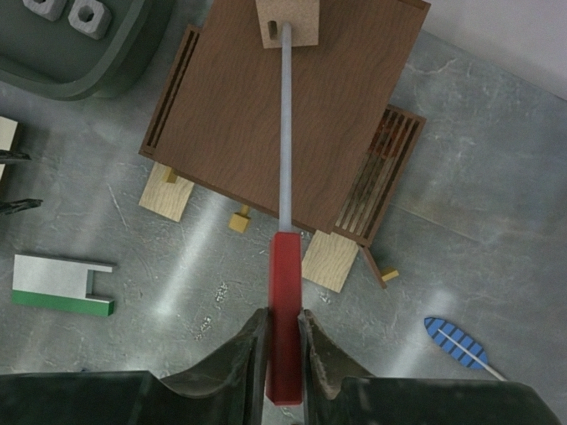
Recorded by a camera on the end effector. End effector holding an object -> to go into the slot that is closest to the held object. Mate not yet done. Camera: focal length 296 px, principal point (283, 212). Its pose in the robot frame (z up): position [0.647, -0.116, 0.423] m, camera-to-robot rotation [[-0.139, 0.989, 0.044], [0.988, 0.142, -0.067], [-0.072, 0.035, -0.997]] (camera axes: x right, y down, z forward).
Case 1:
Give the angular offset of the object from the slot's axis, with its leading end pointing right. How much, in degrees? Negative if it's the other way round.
1
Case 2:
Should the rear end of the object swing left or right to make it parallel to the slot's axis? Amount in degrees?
Right, 1°
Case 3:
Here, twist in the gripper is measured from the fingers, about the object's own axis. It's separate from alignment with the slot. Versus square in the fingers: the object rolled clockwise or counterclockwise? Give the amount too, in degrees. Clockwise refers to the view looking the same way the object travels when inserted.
Clockwise, 15°
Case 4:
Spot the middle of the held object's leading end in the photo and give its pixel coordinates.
(285, 32)
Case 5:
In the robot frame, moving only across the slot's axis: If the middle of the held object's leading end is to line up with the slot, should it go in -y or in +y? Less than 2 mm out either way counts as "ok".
-y
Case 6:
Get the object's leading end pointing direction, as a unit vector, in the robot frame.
[-0.89, -0.15, -0.44]
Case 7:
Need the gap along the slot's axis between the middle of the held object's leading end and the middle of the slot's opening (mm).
3 mm
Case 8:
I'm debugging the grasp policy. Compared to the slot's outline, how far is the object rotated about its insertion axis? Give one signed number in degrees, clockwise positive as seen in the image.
17°
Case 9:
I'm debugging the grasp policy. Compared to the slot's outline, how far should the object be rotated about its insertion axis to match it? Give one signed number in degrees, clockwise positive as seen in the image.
-17°
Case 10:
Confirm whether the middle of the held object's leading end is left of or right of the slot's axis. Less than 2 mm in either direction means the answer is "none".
Right
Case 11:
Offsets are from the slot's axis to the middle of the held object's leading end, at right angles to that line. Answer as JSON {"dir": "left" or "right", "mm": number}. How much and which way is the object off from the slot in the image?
{"dir": "right", "mm": 10}
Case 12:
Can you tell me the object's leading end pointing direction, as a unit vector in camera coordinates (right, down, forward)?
[0.01, -0.91, 0.41]
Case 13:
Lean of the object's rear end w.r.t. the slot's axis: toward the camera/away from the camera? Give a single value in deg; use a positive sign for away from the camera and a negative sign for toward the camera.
-6
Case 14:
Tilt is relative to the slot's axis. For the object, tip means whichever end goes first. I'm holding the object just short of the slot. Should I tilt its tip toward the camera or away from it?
Toward the camera.
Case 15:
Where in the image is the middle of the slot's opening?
(273, 30)
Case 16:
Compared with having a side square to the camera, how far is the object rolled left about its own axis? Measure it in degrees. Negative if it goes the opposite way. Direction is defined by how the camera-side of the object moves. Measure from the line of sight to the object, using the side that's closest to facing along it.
-12
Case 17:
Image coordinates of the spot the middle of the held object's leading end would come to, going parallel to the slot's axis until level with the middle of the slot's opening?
(285, 29)
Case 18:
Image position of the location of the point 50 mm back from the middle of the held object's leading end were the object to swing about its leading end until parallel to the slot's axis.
(285, 84)
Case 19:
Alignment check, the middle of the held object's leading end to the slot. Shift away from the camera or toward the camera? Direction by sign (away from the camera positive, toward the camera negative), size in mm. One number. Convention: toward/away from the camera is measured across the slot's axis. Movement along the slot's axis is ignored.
1
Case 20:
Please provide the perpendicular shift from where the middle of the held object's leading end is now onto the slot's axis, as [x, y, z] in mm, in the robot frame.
[1.6, -9.6, -0.1]
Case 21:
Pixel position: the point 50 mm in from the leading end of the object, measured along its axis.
(284, 79)
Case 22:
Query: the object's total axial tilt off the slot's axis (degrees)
6°
